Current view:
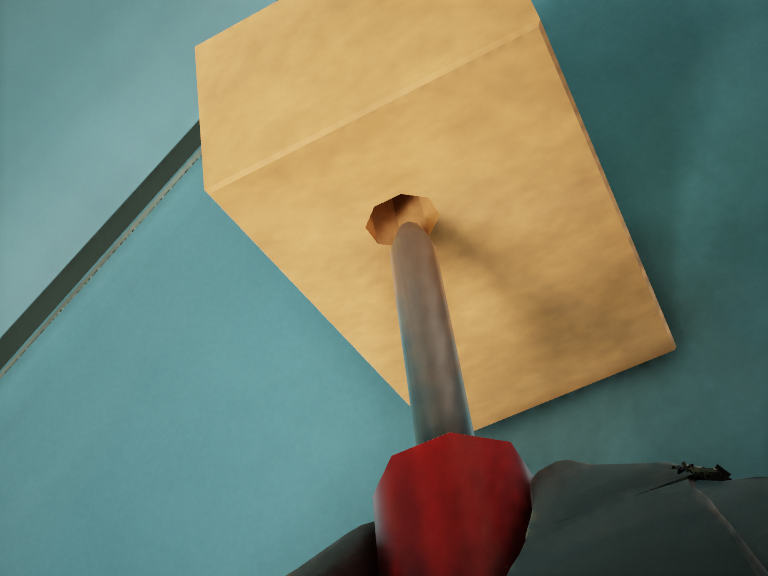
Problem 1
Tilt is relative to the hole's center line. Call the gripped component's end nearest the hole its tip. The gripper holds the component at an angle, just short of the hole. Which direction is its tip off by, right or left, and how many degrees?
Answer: Right, 3.1 degrees
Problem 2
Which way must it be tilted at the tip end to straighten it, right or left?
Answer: left
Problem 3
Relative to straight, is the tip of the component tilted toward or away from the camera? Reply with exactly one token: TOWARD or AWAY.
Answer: AWAY
